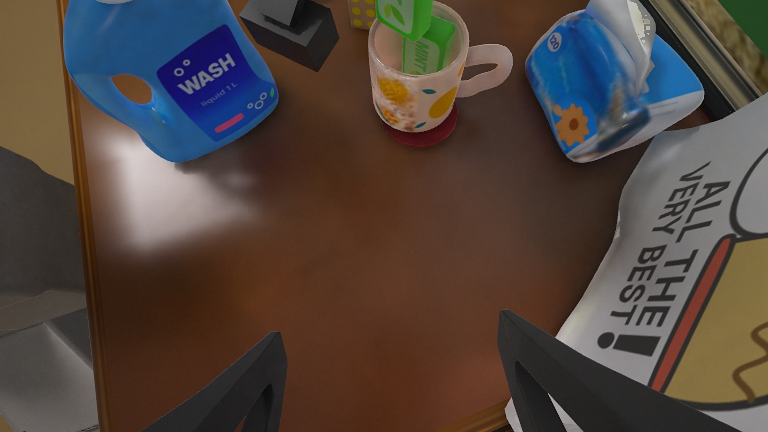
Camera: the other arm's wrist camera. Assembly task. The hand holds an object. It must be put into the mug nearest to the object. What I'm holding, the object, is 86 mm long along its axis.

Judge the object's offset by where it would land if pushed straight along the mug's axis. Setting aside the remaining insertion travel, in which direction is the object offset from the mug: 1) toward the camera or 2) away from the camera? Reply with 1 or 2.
2
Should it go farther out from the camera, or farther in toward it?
Farther in toward the camera, 7.2 mm.
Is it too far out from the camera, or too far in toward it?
Too far out from the camera, 7.2 mm.
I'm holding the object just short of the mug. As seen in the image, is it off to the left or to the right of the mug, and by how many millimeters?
To the left, 15.5 mm
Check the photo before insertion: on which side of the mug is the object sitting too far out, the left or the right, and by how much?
The left, 15.5 mm
